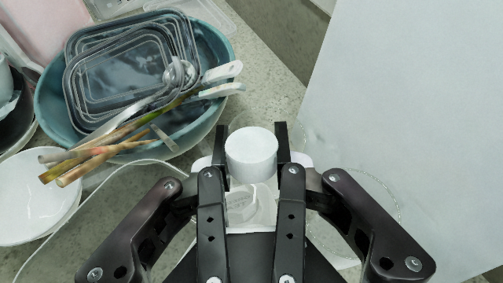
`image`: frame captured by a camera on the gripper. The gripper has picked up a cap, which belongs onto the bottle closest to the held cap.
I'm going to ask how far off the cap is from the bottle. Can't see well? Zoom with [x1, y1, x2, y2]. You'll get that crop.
[170, 110, 310, 250]
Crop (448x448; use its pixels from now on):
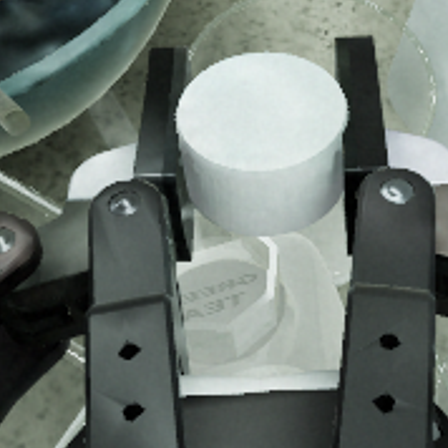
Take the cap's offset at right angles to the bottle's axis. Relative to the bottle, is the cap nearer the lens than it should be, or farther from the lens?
Farther
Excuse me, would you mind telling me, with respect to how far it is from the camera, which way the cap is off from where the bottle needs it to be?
Too far from the camera
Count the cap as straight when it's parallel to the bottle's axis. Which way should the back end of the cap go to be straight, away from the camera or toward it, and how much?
Toward the camera, 12 degrees.
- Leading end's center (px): [266, 172]
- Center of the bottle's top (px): [211, 267]
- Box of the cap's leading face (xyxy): [184, 114, 347, 237]
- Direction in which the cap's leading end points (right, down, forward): [0.05, 0.72, 0.69]
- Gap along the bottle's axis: 4.0 mm
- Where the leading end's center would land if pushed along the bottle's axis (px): [267, 182]
